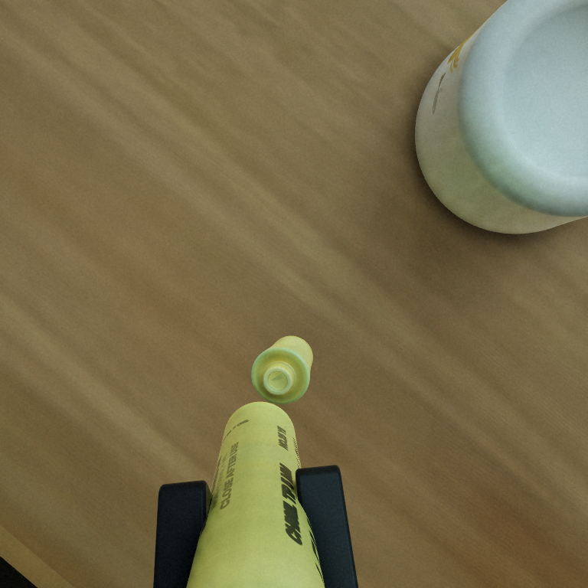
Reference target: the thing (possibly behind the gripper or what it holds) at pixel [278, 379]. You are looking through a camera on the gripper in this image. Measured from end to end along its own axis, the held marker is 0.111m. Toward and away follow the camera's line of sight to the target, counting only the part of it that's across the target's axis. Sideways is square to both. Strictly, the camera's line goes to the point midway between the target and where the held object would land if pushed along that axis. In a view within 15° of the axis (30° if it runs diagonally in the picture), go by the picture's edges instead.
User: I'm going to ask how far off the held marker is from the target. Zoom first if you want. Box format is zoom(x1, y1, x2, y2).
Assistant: zoom(180, 300, 350, 470)
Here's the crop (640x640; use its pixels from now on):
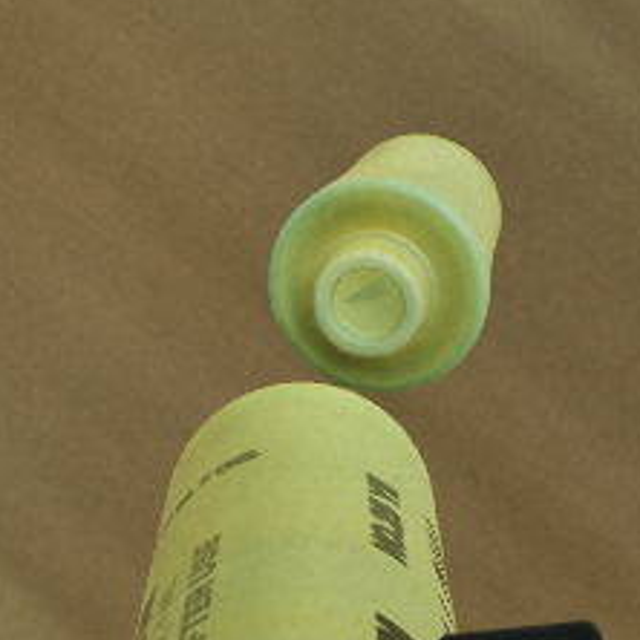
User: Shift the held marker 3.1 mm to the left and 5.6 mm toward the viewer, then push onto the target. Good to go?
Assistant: Not yet. Tilt the held marker's rear end 6° to the left and 13° away from the viewer, pivoting on its leading end. Then make that move, and push it straight on.
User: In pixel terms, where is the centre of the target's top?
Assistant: (369, 300)
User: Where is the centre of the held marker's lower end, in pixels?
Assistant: (300, 510)
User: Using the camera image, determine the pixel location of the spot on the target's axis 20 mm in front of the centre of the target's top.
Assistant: (322, 381)
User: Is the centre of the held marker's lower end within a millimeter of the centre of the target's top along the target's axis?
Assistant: no
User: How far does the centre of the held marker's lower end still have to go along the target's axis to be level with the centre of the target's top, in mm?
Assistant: 28.4 mm
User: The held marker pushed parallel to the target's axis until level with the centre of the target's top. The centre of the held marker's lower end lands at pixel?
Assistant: (370, 375)
